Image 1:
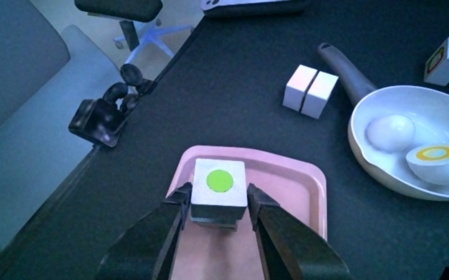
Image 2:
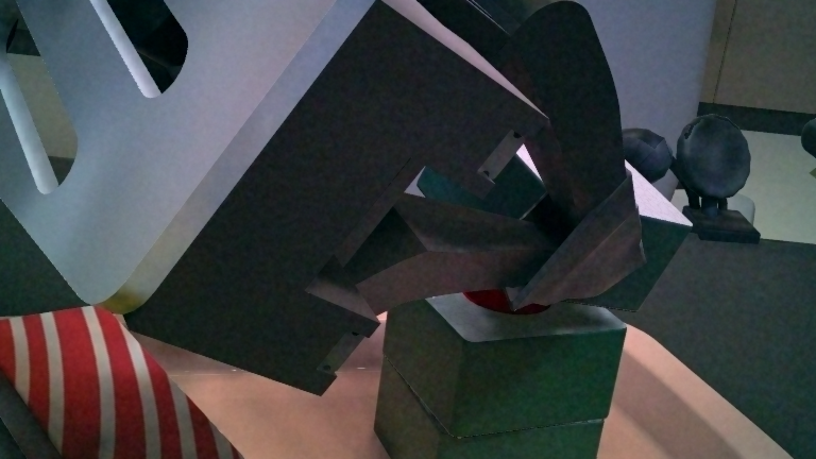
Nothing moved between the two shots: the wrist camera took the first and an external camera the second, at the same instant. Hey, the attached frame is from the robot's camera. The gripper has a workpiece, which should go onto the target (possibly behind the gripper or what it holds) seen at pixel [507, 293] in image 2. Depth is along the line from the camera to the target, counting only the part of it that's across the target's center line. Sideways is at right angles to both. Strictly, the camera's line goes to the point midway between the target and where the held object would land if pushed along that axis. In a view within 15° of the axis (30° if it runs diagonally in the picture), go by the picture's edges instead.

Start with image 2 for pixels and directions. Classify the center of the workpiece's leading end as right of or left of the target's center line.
Right

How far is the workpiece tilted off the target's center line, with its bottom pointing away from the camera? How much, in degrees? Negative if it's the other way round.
2

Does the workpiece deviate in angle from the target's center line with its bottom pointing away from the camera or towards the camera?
Away

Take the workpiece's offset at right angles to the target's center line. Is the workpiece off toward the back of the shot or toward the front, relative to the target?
Toward the front

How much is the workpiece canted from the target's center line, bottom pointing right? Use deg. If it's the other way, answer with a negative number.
-19

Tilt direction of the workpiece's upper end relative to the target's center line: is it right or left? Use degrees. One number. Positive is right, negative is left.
19

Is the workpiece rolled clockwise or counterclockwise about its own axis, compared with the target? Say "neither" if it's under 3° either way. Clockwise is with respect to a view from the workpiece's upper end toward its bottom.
Counterclockwise

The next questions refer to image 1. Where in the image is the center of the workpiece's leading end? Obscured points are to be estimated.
[217, 195]

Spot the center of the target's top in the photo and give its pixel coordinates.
[214, 199]

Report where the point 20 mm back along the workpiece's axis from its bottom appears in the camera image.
[219, 181]

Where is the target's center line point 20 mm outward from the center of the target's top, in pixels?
[210, 192]

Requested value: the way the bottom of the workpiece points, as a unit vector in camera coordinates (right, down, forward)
[-0.11, 0.69, 0.72]

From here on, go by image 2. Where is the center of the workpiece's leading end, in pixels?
[524, 248]

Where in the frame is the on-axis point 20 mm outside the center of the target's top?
[522, 201]

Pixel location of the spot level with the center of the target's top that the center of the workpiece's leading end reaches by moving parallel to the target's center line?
[515, 302]

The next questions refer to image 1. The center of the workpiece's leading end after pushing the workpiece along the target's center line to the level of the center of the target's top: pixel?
[219, 199]
